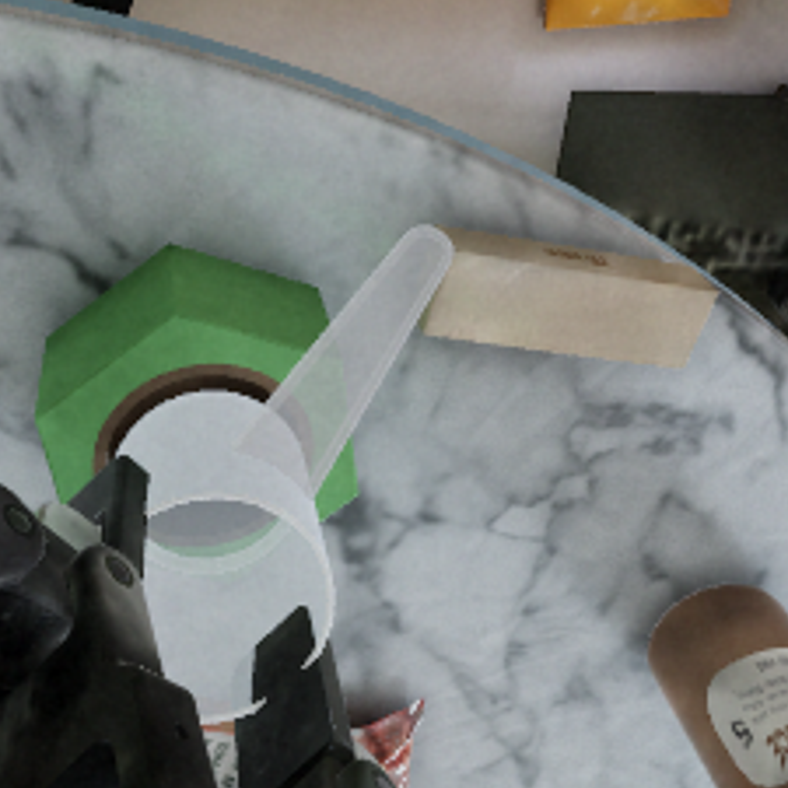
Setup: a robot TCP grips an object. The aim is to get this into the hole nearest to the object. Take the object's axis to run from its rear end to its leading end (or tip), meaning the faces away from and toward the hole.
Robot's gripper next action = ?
Swing the object's rear end 2.4 deg right and 11.4 deg away from the camera, pivoting on its leading end. Move the object 0.5 mm left. Then push it straight in.
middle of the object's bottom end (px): (209, 479)
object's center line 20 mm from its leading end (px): (209, 527)
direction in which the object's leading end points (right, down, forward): [-0.09, -0.23, 0.97]
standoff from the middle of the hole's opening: 7.6 mm
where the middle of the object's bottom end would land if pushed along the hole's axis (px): (206, 458)
